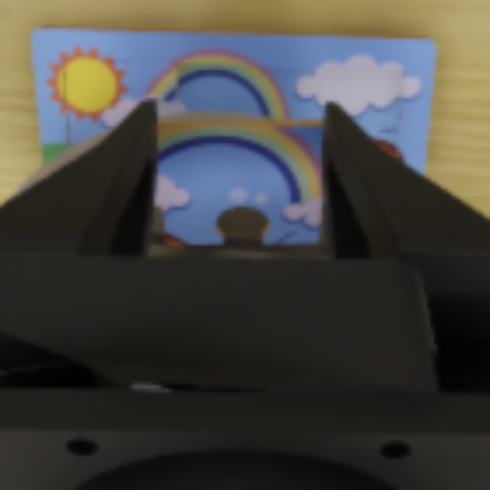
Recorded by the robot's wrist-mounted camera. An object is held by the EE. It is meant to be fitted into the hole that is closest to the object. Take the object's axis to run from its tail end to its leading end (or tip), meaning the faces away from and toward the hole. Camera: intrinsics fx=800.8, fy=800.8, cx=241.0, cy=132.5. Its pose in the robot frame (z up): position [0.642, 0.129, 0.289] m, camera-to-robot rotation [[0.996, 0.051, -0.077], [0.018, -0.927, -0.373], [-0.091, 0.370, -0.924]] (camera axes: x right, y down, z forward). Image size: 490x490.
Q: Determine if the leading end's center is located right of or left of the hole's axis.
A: Right

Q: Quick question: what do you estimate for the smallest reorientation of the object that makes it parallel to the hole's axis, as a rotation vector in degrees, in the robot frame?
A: [-1, 0, -1]

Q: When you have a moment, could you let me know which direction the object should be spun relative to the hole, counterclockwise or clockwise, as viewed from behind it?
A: Clockwise

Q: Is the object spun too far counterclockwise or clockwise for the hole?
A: Counterclockwise

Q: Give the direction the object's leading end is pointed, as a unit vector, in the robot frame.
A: [0.01, -0.95, -0.31]

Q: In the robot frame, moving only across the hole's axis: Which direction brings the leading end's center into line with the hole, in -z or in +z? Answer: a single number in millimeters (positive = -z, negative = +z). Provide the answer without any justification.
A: 0.9

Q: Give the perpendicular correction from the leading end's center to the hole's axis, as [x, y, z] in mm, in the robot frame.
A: [-12.1, 0.3, -0.9]

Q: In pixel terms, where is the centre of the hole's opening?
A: [200, 241]

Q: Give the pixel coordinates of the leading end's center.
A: [242, 241]

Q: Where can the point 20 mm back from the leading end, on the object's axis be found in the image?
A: [241, 189]

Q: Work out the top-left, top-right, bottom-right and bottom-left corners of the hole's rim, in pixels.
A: [74, 227], [333, 245], [332, 257], [70, 238]

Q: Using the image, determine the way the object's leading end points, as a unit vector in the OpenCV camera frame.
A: [0.02, 0.77, 0.64]

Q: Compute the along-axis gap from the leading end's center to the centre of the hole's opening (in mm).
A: 2.2

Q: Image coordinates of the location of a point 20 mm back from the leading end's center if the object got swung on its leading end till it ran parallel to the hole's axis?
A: [242, 188]

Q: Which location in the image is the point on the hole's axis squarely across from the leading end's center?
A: [200, 236]

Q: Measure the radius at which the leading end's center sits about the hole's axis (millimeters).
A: 12.1
